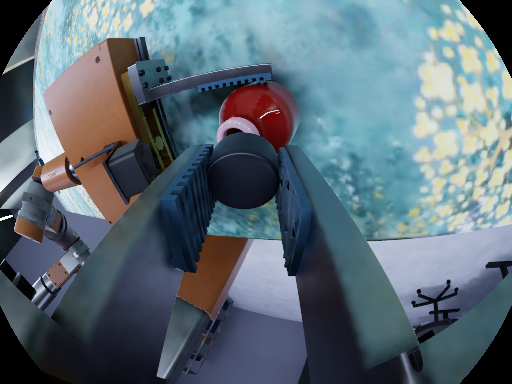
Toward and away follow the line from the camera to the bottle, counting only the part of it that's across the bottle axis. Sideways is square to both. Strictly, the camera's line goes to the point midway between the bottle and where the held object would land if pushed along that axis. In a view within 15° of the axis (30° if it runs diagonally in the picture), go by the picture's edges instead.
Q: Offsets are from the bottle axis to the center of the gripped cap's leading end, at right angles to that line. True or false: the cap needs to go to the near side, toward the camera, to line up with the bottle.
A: False
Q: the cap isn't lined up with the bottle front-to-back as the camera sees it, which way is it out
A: forward, toward the camera
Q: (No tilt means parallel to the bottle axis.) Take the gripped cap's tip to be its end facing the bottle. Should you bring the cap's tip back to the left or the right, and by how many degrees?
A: The right, 15.8°
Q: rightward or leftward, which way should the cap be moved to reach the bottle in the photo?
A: leftward
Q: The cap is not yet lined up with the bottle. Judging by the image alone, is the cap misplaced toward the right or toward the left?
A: Toward the right
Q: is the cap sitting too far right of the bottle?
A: yes
